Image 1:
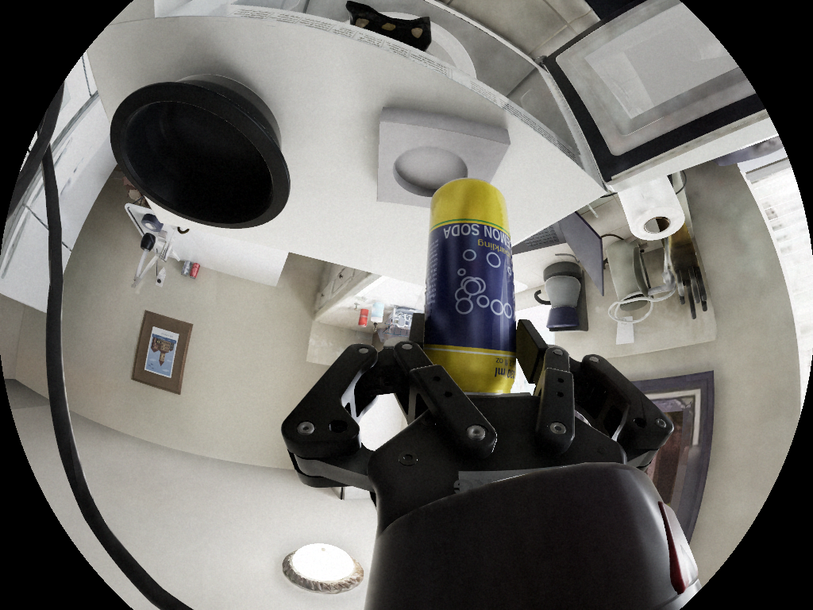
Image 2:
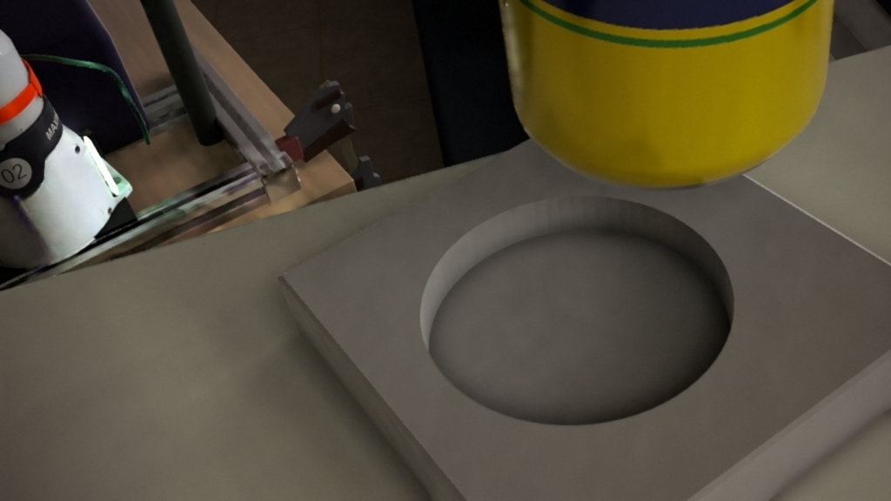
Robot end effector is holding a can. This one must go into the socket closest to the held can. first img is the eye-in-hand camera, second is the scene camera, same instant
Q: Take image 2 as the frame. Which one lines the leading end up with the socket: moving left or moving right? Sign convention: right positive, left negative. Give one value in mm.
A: -20

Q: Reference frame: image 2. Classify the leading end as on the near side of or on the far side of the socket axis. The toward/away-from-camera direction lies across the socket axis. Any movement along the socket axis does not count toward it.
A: Far side

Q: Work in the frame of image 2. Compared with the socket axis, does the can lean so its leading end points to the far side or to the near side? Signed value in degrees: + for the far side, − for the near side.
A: -1

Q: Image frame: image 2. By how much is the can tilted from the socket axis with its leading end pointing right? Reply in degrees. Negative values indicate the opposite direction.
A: 1
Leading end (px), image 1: (468, 199)
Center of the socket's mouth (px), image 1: (430, 173)
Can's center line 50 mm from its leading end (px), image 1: (469, 254)
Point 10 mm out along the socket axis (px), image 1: (429, 182)
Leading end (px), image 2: (664, 112)
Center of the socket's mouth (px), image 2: (572, 297)
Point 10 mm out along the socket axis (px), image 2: (569, 263)
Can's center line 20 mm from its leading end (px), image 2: (662, 23)
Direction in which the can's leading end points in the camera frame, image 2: [0.16, 0.73, 0.66]
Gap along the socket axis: 27 mm
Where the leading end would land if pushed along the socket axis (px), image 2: (664, 213)
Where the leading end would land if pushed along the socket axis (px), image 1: (467, 175)
